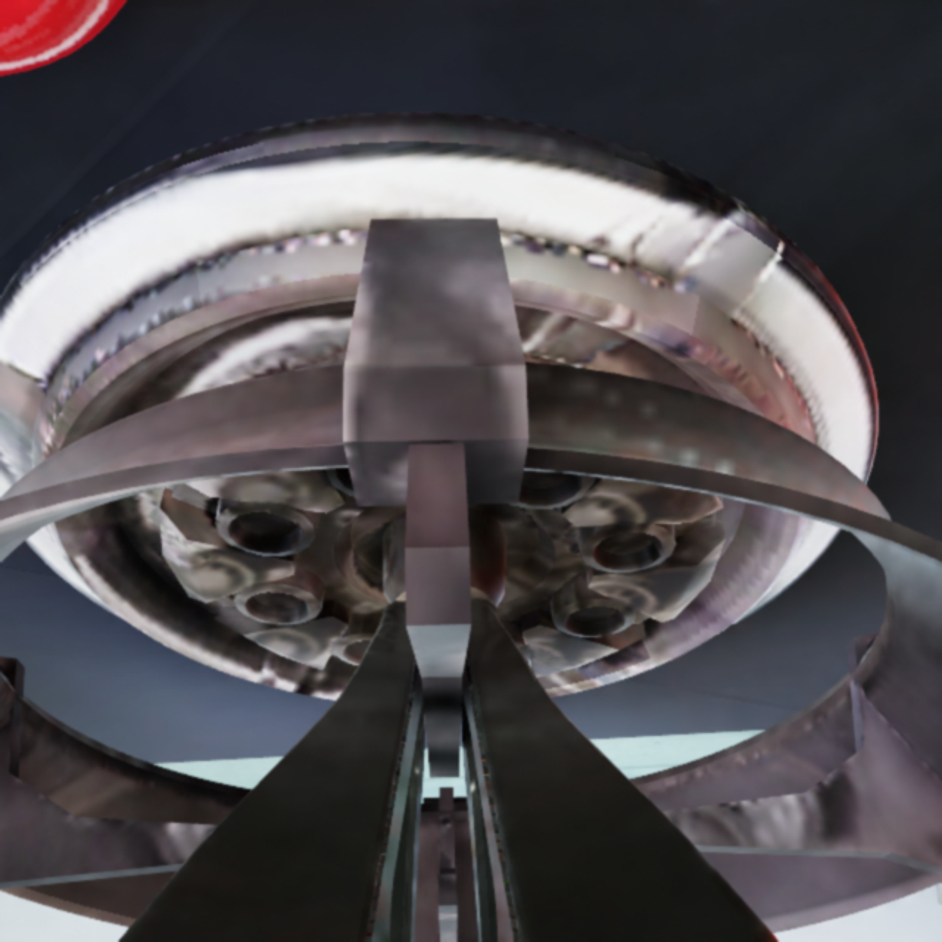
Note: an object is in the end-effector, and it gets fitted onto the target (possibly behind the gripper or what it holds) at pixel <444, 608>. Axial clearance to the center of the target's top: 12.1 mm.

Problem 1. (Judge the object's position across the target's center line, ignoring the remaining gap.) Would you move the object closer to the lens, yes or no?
No

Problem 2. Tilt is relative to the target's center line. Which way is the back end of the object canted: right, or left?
It's canted right.

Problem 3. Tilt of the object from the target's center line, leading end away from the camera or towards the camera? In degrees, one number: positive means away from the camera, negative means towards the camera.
1

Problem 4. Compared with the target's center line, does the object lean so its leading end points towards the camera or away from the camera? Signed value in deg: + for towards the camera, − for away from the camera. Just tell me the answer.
-1

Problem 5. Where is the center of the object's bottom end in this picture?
(443, 644)

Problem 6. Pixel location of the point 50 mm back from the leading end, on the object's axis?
(446, 863)

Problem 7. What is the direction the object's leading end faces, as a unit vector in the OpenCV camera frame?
[-0.04, -0.78, 0.63]

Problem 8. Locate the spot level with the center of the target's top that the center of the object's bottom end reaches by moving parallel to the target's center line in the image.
(443, 601)

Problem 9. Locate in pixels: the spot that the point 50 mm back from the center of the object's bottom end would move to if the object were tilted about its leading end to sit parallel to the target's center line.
(440, 864)
